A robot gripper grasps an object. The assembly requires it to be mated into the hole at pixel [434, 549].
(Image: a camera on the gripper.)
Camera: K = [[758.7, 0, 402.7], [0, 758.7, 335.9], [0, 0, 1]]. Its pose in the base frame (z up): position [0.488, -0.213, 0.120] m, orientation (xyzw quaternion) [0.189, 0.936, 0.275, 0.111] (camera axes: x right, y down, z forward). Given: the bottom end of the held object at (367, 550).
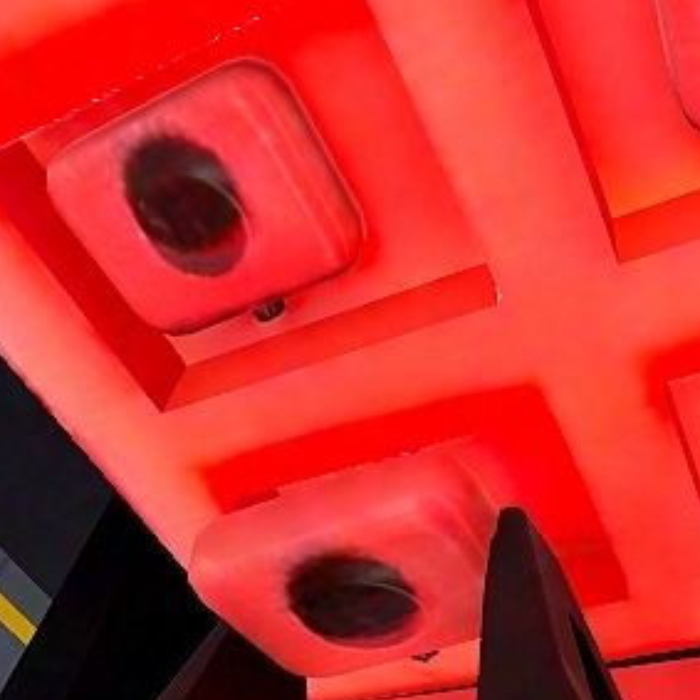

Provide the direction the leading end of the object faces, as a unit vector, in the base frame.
[0.07, -0.13, -0.99]
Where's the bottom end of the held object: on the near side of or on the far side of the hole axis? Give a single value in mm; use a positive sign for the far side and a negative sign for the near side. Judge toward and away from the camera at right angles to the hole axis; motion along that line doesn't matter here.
-24
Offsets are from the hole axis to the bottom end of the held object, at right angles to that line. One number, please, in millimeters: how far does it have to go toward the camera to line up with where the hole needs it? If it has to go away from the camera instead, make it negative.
-24 mm
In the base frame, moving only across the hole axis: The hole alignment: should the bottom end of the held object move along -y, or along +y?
+y
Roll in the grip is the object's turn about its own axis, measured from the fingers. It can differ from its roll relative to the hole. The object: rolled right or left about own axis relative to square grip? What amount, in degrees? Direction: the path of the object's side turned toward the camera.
right, 3°
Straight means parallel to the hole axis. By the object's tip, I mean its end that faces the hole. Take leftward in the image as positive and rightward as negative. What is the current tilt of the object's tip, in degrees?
7°
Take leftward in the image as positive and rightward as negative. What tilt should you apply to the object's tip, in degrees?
-7°
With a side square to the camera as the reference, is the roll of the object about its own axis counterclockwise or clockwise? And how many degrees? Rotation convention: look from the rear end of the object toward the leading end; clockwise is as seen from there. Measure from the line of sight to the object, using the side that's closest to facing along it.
counterclockwise, 28°
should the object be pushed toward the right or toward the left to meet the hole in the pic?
toward the right
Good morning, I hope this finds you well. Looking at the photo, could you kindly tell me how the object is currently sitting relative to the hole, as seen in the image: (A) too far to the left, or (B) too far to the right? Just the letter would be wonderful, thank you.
A
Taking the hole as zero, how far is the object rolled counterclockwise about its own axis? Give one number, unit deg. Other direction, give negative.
1
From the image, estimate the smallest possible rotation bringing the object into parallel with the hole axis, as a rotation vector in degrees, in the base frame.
[8, 4, 0]
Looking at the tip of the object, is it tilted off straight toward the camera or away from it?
Toward
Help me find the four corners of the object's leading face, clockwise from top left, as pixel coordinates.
(175, 525), (451, 431), (544, 574), (304, 640)
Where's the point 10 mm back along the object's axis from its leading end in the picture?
(366, 615)
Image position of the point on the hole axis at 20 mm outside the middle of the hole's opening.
(425, 646)
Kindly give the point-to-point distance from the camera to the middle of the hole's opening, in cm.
14.6 cm
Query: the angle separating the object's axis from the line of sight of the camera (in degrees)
55°
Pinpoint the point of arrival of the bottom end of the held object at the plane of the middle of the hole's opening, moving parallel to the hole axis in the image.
(386, 444)
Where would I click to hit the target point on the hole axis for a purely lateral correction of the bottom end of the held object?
(424, 660)
